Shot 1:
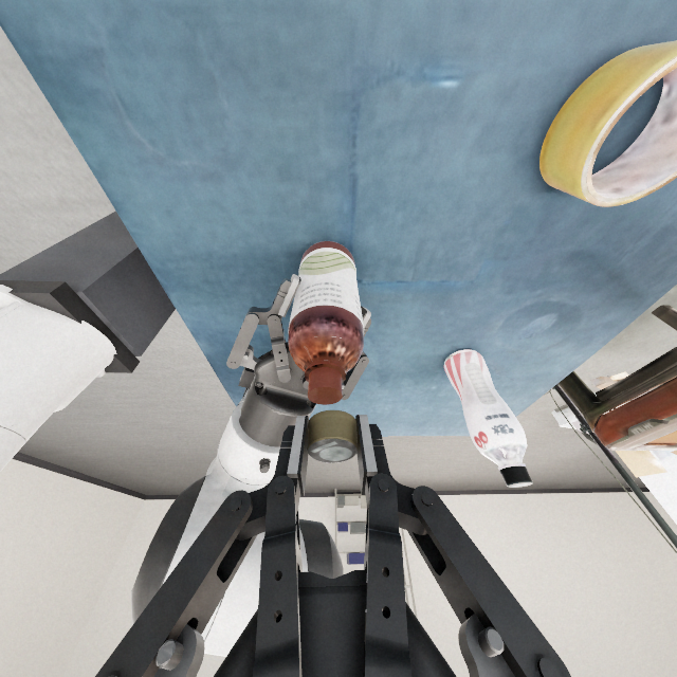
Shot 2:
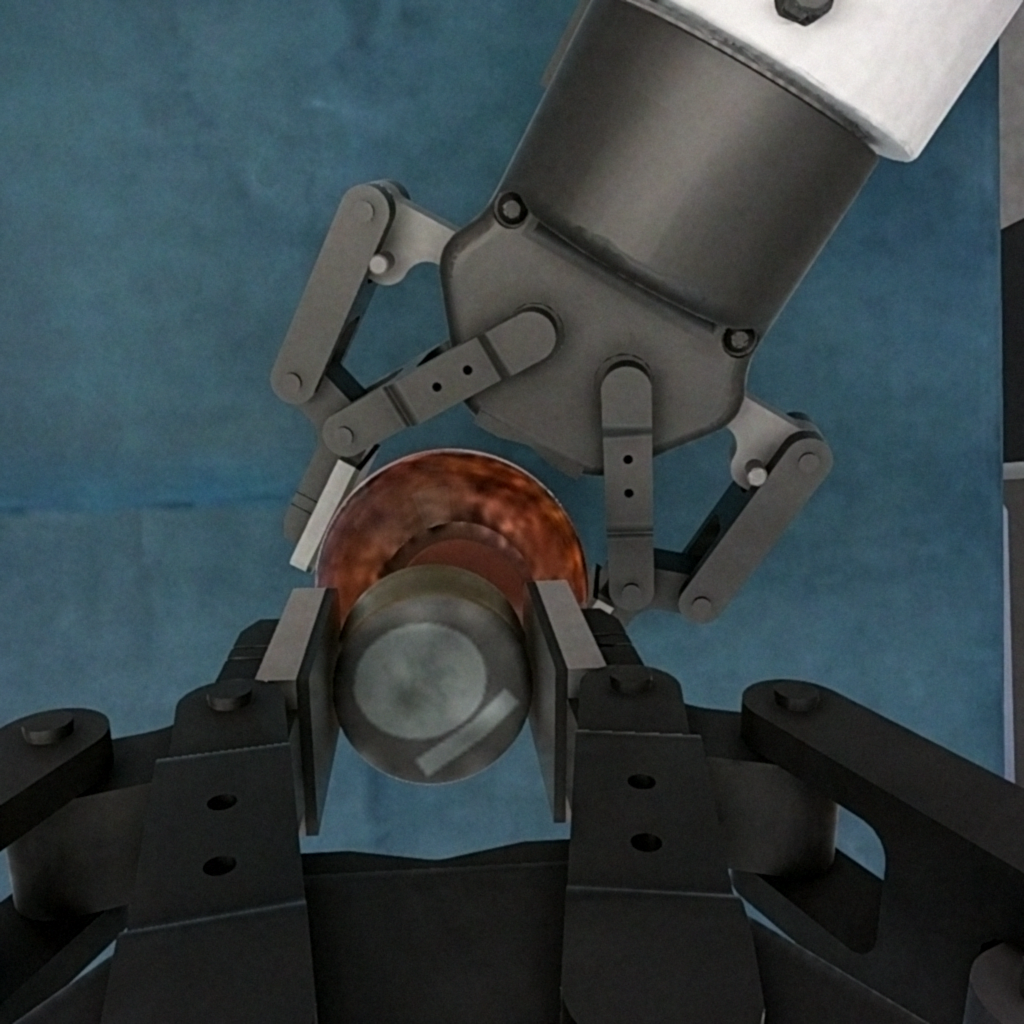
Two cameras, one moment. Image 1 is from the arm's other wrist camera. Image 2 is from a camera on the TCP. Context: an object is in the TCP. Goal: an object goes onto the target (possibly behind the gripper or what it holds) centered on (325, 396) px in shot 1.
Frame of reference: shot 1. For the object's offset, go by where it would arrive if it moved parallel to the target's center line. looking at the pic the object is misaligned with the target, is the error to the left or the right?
to the right
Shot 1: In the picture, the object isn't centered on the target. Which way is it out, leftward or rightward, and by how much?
Rightward, 5.4 mm
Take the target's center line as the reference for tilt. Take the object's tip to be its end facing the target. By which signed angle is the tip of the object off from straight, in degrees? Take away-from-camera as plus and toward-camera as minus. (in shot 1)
+8.2°
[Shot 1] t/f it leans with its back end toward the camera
true
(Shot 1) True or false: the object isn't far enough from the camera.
True
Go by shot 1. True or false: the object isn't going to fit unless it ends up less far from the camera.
False
